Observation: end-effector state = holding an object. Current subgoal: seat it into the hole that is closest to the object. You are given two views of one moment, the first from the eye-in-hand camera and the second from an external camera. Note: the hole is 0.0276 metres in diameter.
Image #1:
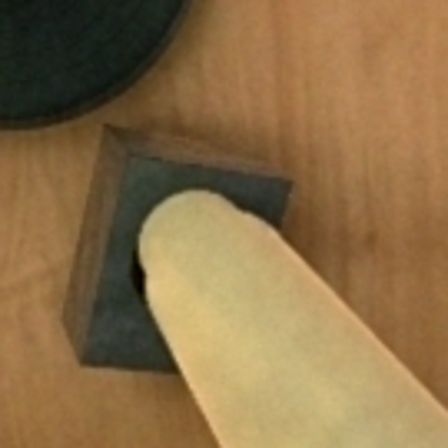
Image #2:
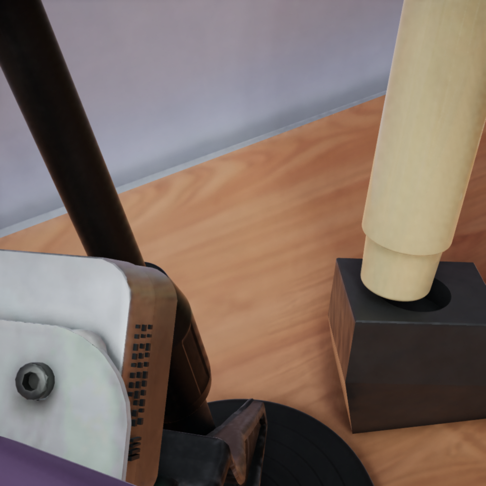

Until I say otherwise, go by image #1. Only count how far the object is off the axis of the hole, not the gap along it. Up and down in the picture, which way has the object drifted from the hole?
Up
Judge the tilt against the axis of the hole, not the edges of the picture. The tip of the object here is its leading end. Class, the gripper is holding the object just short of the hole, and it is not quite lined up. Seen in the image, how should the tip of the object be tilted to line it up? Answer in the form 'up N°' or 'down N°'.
down 1.7°
